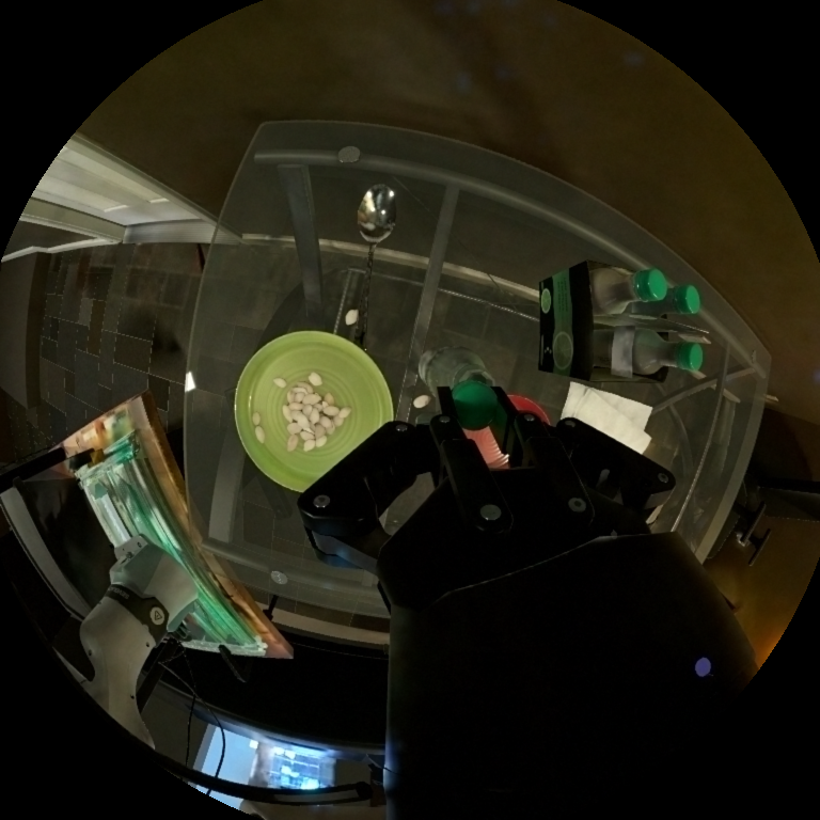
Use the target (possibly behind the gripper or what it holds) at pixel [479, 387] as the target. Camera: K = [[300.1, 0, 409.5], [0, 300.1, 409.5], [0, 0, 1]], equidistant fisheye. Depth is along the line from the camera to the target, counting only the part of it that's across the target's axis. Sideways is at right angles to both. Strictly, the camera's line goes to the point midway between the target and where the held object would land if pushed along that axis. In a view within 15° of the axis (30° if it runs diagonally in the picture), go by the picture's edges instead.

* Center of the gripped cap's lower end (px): x=469, y=402
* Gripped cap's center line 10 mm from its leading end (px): x=473, y=405
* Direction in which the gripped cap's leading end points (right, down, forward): [0.01, -0.18, 0.98]
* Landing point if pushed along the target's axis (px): x=465, y=399

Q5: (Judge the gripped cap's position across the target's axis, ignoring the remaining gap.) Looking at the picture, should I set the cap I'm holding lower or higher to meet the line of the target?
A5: higher

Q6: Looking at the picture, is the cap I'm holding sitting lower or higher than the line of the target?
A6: lower

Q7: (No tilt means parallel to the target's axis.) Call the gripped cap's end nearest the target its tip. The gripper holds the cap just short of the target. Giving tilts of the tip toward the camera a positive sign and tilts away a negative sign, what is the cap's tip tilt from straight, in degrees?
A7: -4.1°

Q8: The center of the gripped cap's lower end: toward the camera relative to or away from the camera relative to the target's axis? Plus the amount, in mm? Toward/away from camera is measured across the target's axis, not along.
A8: 4 mm toward
